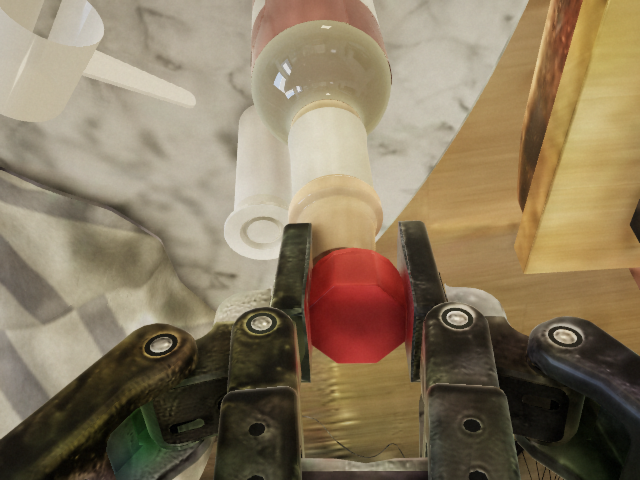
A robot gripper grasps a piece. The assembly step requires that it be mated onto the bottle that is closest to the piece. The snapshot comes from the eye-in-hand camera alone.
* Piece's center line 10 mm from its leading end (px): [355, 313]
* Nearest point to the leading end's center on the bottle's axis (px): [343, 290]
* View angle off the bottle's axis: 48.7°
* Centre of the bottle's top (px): [341, 271]

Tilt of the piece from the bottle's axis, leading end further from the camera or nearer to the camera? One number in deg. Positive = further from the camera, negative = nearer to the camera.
15.1

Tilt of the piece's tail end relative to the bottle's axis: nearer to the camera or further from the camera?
Nearer
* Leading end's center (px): [354, 288]

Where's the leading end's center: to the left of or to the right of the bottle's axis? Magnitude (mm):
Right, 3 mm
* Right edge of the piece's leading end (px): [402, 283]
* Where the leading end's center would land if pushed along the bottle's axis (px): [351, 269]
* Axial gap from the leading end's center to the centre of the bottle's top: 6 mm
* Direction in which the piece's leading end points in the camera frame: [0.01, -0.51, 0.86]
